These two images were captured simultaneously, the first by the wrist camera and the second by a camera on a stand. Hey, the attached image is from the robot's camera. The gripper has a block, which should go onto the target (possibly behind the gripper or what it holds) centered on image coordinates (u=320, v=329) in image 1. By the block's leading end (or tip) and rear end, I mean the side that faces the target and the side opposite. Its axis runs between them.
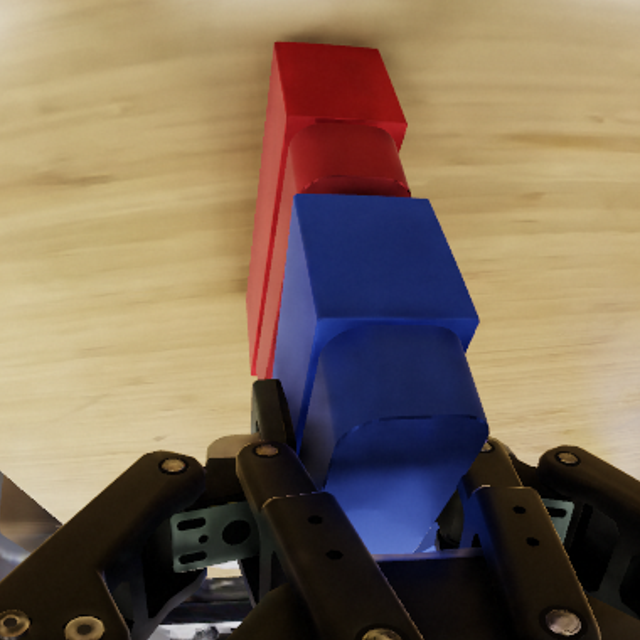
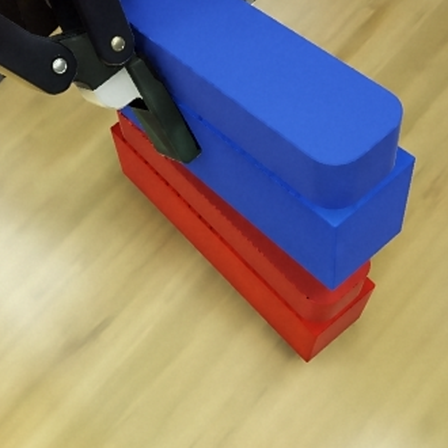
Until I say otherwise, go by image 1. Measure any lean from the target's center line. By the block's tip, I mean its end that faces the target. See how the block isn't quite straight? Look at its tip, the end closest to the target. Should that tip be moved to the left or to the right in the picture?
Right
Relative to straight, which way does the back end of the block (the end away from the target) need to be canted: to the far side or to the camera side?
Far side
